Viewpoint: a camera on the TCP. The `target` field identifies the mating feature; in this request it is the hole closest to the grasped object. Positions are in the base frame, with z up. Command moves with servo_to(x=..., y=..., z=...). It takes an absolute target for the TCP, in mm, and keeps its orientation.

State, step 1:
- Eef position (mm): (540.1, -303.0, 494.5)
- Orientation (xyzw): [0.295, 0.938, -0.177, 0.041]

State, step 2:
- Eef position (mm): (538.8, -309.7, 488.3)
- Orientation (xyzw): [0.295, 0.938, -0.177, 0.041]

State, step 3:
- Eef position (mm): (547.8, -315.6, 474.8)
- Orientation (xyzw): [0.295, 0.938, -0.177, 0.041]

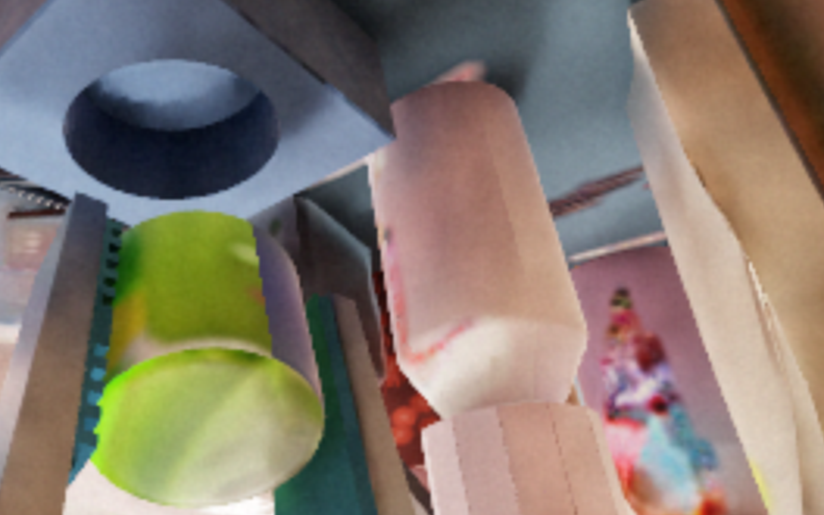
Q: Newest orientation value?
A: [0.295, 0.938, -0.177, 0.041]

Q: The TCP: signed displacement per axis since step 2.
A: (9.0, -5.9, -13.5)
